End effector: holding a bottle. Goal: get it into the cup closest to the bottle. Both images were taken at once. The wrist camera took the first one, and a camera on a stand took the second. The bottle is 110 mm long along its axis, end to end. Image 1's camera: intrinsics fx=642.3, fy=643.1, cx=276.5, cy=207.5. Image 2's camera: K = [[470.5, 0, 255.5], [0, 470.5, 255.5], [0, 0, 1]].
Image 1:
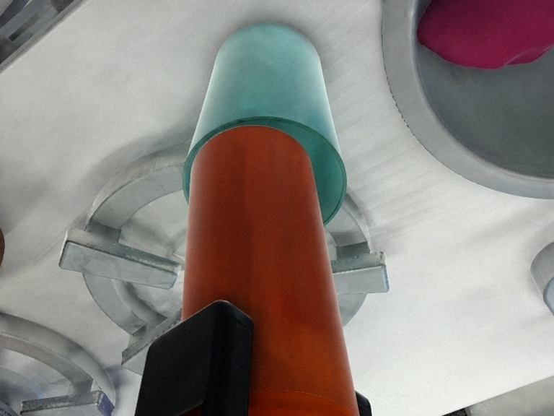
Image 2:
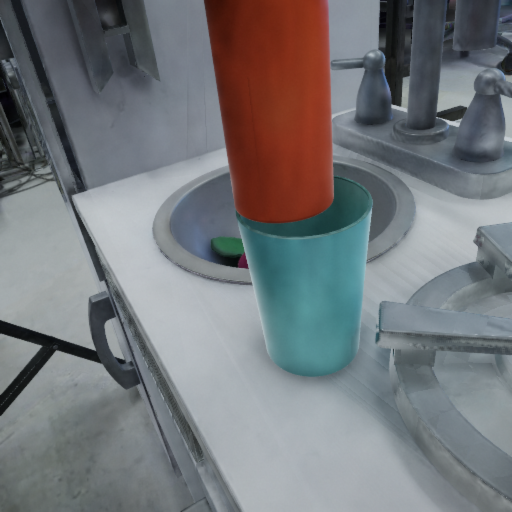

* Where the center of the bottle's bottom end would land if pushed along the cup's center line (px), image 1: x=252, y=170
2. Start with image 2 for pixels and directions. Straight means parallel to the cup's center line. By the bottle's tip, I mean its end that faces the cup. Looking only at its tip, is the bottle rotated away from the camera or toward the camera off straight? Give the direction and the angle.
Toward the camera, 4°
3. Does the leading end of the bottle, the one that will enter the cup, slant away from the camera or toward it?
toward
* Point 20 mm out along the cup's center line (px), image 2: x=298, y=147
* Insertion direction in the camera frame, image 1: [0.01, -0.65, 0.76]
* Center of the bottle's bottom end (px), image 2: x=284, y=203
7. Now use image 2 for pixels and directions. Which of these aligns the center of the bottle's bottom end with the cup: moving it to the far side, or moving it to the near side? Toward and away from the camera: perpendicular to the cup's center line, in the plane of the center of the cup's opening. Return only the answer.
Far side
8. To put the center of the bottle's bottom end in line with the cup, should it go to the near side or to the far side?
Far side
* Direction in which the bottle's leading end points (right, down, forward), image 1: [-0.07, -0.64, 0.76]
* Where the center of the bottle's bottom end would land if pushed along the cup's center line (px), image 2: x=284, y=207
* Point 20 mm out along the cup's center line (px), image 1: x=262, y=234
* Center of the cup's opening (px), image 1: x=264, y=187
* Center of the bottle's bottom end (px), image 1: x=251, y=174
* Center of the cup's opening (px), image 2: x=302, y=202
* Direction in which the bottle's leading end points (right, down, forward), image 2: [0.11, 0.86, 0.49]
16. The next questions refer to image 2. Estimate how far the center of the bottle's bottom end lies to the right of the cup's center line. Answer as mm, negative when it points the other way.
-6.4
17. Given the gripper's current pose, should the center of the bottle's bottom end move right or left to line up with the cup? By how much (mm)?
6.4 mm right
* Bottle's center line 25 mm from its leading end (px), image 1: x=255, y=234
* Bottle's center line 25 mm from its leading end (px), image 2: x=277, y=130
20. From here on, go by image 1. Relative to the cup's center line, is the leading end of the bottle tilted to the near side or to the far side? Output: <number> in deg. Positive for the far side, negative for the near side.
1
